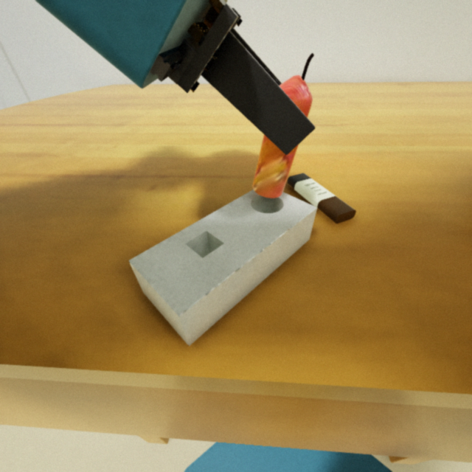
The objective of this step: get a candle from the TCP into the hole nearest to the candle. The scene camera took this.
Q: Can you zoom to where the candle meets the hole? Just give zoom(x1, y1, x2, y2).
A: zoom(190, 40, 400, 250)
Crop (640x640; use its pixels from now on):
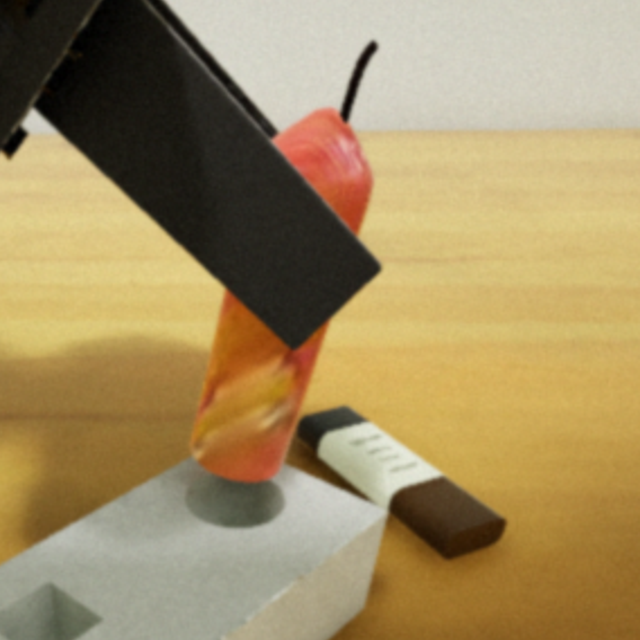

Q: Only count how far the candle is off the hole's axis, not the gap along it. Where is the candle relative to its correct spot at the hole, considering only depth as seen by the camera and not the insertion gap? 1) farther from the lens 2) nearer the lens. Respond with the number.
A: 1

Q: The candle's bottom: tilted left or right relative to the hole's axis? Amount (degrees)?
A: left, 9.9°

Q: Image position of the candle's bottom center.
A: (235, 455)

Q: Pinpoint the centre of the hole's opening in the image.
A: (234, 498)

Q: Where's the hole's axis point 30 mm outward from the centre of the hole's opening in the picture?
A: (243, 395)

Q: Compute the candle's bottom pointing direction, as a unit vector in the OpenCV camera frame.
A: [-0.15, 0.72, 0.67]

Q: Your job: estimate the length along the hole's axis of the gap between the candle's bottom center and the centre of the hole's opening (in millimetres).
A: 6 mm

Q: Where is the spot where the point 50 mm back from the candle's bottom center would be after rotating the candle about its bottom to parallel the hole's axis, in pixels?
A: (251, 266)

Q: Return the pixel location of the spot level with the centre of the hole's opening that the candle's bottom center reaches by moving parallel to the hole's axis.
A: (234, 474)
